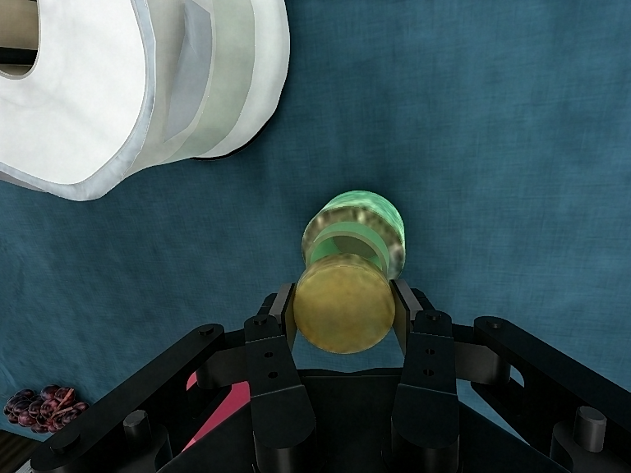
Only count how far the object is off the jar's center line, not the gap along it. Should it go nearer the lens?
Yes
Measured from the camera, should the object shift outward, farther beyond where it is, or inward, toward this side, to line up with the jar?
Inward
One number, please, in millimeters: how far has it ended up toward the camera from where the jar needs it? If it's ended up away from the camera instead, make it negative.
-10.9 mm
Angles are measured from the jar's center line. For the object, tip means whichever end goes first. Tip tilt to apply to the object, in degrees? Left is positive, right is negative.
-11°
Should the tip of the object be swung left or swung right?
It should be swung right.
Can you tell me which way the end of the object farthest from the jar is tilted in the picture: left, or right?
Right
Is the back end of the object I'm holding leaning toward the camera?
Yes.
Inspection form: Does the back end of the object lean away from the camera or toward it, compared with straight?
The back end leans 8° toward the camera.
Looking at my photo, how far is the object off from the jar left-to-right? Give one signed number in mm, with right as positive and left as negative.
+3.7 mm
